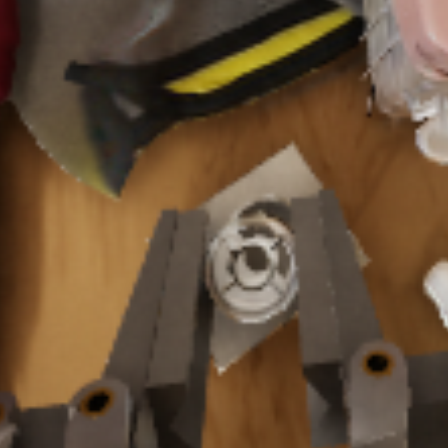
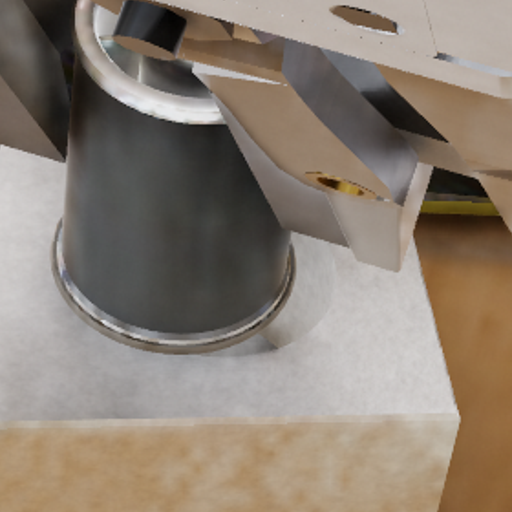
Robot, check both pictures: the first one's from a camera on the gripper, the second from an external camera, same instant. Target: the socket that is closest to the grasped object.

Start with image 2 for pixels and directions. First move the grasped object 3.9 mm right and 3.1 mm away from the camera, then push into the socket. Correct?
Not yet. Swing the grasped object's back end 3° away from the camera, pivoting on its leading end. Then make that move, and slide it straight in.
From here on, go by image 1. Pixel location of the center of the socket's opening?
[267, 241]
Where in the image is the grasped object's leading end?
[258, 256]
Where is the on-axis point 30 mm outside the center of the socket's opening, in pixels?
[265, 240]
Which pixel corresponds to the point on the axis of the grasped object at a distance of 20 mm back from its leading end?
[255, 262]
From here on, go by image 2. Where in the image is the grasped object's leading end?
[173, 262]
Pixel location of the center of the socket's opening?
[210, 265]
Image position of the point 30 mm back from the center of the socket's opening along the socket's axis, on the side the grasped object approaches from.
[247, 45]
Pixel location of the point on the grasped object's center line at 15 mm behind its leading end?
[184, 159]
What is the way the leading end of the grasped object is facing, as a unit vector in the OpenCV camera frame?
[-0.05, 0.68, 0.74]
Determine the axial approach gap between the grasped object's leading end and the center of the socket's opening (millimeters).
2.6
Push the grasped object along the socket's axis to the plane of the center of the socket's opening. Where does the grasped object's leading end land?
[170, 279]
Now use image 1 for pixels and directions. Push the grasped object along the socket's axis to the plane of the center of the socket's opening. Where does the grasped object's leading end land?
[258, 256]
